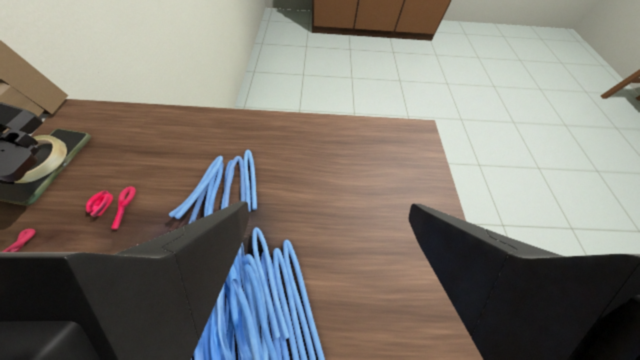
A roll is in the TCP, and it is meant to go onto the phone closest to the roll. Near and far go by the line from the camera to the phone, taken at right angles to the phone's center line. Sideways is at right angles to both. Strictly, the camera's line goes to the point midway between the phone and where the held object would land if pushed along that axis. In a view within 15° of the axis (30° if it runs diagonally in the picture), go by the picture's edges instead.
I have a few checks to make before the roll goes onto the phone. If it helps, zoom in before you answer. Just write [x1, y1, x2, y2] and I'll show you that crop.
[0, 60, 160, 220]
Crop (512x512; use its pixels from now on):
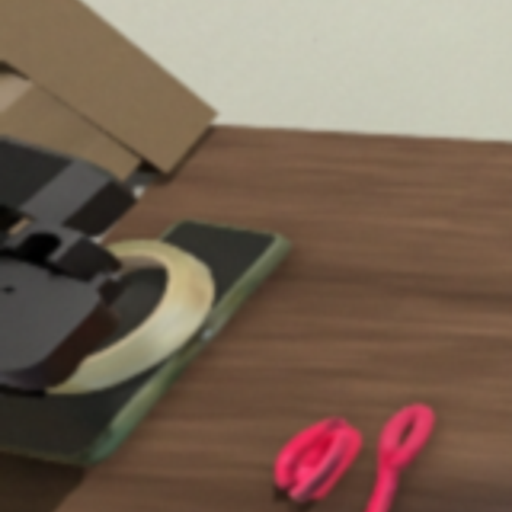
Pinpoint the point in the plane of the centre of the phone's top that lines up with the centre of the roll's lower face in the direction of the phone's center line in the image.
(126, 322)
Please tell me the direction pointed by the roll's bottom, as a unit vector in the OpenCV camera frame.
[-0.03, 0.46, 0.89]
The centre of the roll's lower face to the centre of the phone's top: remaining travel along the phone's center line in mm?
3 mm
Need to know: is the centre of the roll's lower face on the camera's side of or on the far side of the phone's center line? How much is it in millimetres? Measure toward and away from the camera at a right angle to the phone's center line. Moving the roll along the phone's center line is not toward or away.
Unclear from this view: somewhere between 3 mm to the far side and 13 mm to the far side. A closer look or another angle would help.
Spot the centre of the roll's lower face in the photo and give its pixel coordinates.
(120, 319)
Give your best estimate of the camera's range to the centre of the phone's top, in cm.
67.7 cm
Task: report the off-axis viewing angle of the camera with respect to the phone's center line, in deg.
57.3
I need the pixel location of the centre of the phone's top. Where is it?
(131, 326)
